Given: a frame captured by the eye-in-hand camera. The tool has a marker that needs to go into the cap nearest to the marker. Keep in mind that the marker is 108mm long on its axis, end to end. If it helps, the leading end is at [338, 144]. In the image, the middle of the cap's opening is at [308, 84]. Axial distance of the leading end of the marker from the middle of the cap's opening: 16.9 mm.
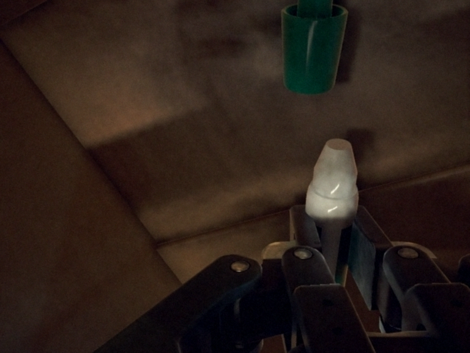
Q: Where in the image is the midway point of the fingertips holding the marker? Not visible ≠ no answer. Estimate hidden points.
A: [324, 229]
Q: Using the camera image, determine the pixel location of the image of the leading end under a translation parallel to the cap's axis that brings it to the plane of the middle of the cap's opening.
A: [344, 96]
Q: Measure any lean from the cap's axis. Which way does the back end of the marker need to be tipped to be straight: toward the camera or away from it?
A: The back end needs to be tipped away from the camera.
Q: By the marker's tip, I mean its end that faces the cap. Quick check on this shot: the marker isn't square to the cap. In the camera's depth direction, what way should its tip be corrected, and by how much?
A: Toward the camera, 3°
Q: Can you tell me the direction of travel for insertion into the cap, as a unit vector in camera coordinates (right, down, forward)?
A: [-0.02, -0.82, -0.57]
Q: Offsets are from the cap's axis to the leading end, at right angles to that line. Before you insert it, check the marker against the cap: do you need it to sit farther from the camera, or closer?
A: Farther
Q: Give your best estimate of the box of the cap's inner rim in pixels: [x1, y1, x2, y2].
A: [285, 75, 331, 93]
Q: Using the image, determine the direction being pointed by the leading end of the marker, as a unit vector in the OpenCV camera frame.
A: [-0.02, -0.85, -0.53]
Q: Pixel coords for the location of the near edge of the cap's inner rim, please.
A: [306, 93]
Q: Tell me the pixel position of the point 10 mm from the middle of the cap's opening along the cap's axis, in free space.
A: [306, 112]
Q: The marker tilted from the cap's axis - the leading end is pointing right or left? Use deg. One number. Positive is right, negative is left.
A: 0
